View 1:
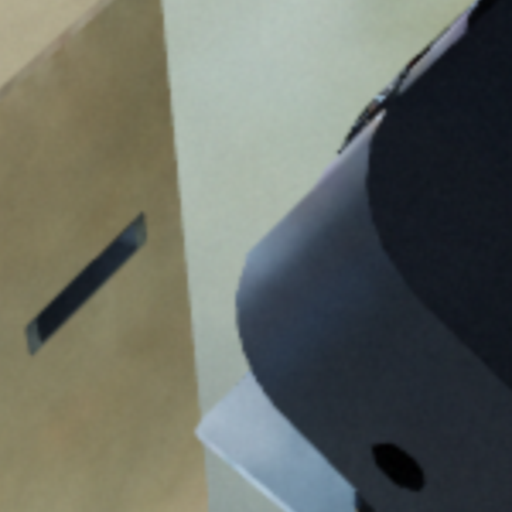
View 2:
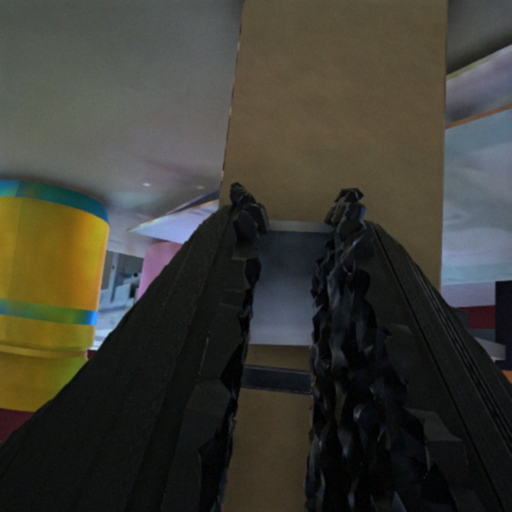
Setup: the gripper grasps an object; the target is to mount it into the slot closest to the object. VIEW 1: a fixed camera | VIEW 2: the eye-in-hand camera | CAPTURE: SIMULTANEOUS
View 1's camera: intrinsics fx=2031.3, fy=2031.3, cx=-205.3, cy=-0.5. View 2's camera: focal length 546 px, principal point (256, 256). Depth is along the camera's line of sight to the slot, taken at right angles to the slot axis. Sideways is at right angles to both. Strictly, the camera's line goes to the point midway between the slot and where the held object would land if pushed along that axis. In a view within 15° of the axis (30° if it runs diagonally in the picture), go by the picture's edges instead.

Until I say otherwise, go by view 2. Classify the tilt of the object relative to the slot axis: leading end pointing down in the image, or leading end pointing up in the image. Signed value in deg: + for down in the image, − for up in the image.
19
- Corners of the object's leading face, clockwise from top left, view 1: (281, 336), (278, 342), (191, 433), (194, 427)
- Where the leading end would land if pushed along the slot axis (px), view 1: (105, 311)
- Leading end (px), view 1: (236, 384)
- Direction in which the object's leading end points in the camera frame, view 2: [-0.06, 0.53, 0.85]
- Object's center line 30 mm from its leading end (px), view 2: (296, 232)
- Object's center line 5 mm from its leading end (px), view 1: (280, 421)
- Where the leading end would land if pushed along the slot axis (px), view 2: (270, 347)
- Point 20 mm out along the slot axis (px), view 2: (282, 378)
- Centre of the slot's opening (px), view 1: (87, 283)
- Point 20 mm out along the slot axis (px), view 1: (269, 382)
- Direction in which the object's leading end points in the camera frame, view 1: [-0.70, -0.59, 0.40]
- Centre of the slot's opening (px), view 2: (277, 379)

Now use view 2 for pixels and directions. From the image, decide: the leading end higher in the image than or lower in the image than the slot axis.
Higher

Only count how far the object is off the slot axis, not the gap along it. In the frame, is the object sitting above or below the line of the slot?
Above
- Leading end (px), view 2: (272, 340)

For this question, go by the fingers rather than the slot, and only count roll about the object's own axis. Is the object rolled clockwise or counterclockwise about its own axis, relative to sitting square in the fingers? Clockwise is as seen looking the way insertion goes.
Counterclockwise

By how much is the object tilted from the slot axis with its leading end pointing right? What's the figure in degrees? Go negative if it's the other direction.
-4

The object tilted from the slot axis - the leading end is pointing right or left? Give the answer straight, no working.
Left

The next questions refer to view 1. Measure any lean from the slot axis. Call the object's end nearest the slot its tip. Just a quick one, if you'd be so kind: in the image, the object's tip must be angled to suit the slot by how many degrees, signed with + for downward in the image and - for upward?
+12°

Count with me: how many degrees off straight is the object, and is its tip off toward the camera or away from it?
15 degrees, toward the camera.

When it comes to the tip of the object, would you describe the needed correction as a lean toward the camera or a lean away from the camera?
Away

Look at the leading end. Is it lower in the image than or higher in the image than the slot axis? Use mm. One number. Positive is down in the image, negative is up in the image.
1.5
